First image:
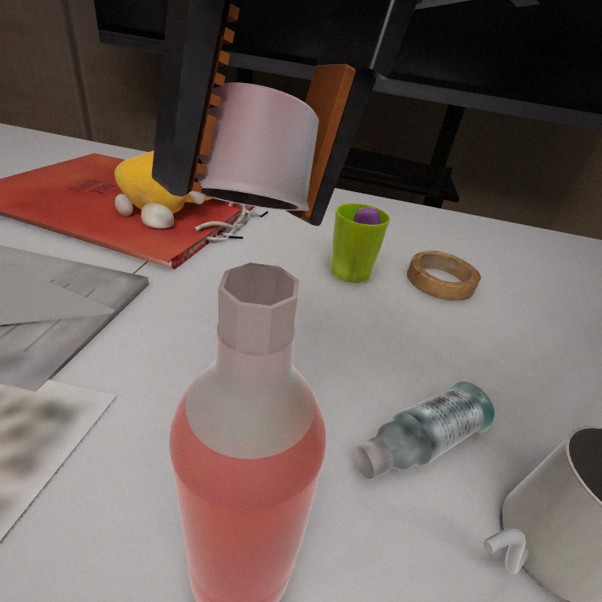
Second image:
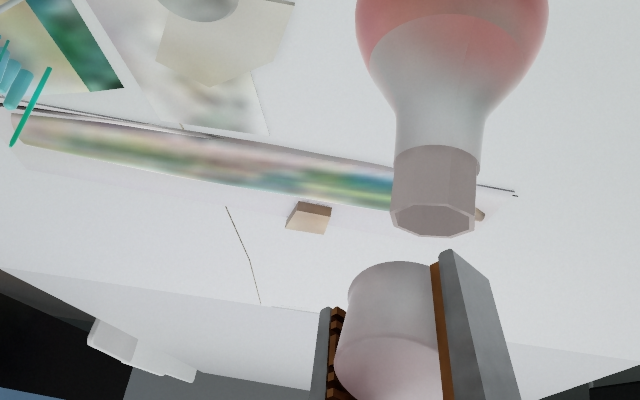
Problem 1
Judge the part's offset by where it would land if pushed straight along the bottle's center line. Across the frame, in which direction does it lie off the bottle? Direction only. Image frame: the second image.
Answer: left
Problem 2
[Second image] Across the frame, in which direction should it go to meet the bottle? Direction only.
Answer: right
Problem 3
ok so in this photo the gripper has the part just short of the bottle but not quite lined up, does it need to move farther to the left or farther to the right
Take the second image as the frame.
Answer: farther to the right
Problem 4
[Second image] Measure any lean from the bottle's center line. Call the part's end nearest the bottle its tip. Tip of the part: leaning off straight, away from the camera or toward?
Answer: Away
